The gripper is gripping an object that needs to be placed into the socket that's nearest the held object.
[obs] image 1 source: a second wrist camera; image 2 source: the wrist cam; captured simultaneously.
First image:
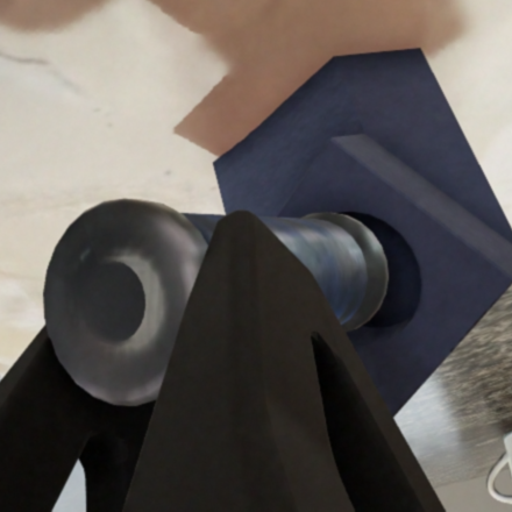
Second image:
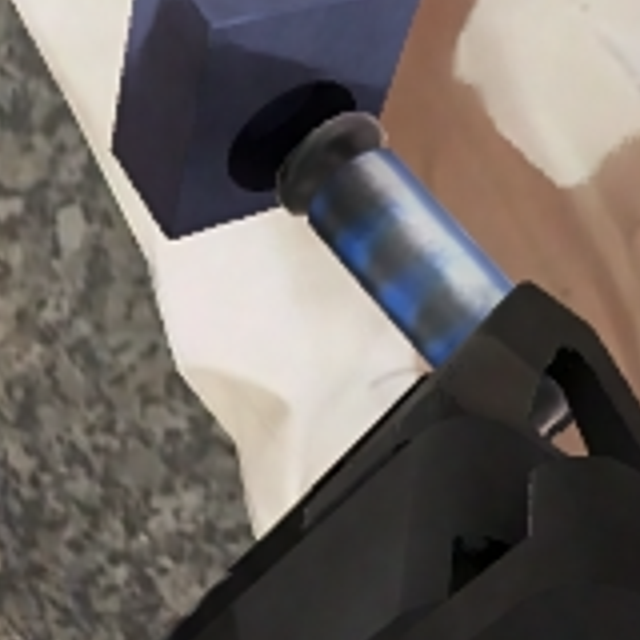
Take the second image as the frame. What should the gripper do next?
Swing the object's tail end 4° left and 9° towards the camera, pivoting on its leading end. Shift the object 2 mm left and 2 mm towards the camera. Then guide it straight in.
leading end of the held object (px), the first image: (332, 272)
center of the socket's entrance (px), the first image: (352, 279)
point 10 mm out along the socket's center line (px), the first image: (334, 292)
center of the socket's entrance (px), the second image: (292, 137)
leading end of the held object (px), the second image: (321, 155)
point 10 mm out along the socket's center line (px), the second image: (323, 179)
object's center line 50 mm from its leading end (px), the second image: (523, 383)
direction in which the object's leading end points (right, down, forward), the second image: [-0.66, -0.72, 0.23]
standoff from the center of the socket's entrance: 5 mm
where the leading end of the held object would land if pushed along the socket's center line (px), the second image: (307, 135)
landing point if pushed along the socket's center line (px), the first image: (340, 266)
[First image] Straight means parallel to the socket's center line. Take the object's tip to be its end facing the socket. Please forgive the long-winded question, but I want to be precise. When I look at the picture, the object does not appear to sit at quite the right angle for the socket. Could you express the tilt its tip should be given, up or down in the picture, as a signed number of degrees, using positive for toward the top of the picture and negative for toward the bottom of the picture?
+9°
